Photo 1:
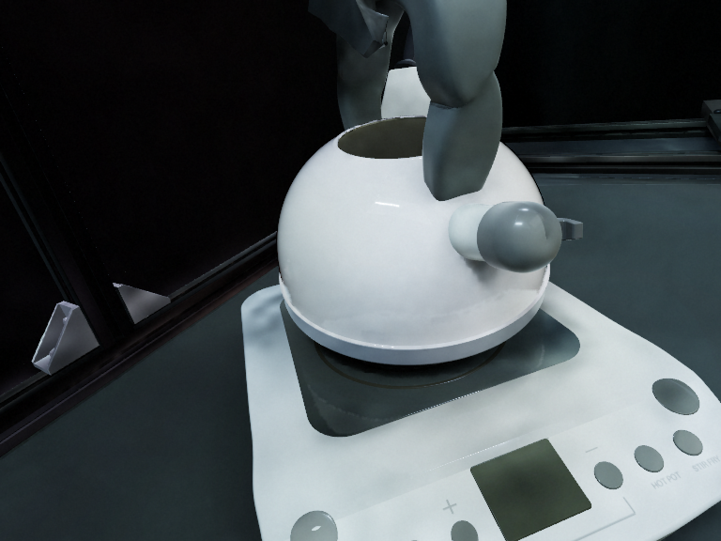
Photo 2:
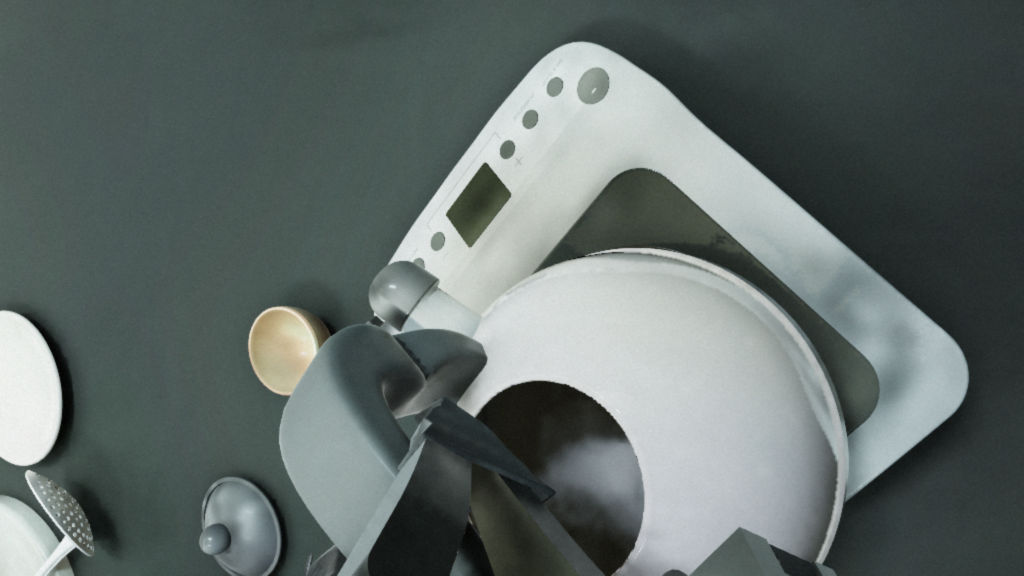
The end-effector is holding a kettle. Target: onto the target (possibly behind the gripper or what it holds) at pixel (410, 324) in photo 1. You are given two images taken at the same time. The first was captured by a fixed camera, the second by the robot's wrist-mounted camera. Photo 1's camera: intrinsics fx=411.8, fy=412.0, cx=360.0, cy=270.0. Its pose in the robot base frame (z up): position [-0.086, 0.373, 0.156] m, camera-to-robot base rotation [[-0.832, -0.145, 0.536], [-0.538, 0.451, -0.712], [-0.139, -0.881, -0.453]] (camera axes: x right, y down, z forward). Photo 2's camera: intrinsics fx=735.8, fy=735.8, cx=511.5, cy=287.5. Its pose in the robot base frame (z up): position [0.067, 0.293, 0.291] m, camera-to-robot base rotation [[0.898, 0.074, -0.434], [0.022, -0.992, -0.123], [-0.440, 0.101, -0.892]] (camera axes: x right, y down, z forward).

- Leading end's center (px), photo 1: [408, 270]
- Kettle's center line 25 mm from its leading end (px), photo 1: [406, 226]
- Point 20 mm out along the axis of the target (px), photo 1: [406, 287]
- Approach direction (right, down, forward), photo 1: [0.14, 0.88, 0.45]
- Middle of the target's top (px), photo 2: [632, 366]
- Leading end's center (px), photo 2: [642, 438]
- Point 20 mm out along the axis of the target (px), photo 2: [615, 378]
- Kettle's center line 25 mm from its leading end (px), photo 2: [612, 453]
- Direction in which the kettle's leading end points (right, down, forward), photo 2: [0.52, 0.00, 0.86]
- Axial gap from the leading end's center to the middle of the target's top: 16.9 mm
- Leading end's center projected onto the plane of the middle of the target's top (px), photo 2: [656, 425]
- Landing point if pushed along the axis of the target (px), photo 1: [411, 299]
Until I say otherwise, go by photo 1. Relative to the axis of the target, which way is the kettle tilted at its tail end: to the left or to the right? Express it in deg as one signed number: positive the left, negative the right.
-2
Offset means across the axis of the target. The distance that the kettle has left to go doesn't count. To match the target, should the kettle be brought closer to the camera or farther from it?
Closer
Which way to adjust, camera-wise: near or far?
Near.
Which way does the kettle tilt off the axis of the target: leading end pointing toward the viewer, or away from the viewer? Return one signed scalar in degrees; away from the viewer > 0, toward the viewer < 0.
+7
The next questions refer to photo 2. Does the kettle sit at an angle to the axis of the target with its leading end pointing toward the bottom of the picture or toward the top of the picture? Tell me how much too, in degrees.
6° down
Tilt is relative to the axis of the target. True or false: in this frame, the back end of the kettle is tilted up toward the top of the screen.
True
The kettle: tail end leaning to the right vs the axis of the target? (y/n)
No
